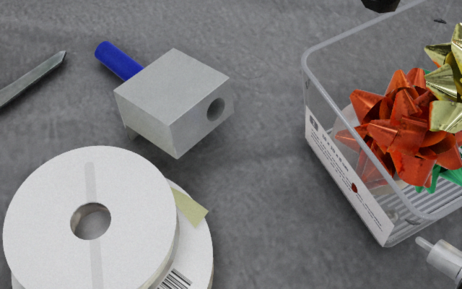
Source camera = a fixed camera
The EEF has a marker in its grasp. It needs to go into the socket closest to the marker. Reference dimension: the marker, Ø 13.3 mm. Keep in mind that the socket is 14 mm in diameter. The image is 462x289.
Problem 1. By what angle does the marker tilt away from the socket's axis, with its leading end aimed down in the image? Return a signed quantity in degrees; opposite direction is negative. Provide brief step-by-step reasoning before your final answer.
Leading end at (415, 238)
10 mm back along its center line: (437, 252)
If it were straight, that would be at (437, 251)
The difference has a component of 1.2 px down in the image
At about 2.45 px/mm, that's 1.2 / 2.45 = 0.5 mm
Its back end leans asin(0.5 / 10) = 3° that way, so its leading end points up in the image
=> -3
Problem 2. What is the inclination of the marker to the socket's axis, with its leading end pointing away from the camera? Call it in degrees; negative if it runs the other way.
4
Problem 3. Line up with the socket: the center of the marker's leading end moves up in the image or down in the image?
Up
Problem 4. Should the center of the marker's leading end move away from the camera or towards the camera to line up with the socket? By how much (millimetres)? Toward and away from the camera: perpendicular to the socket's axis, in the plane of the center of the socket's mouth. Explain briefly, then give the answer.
Leading end at (415, 238), socket at (215, 109)
Gap along the axis ≈ 122.6 mm
Pushed straight in, it lands at (208, 115)
Its miss has a component of 3.1 px towards the camera
Scale that way ≈ 1.06 px/mm
Offset = 3.1 / 1.06 = 2.9 mm
=> 2.9 mm away
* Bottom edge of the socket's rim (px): (209, 120)
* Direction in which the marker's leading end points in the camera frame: [-0.67, -0.47, 0.57]
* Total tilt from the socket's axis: 5 degrees
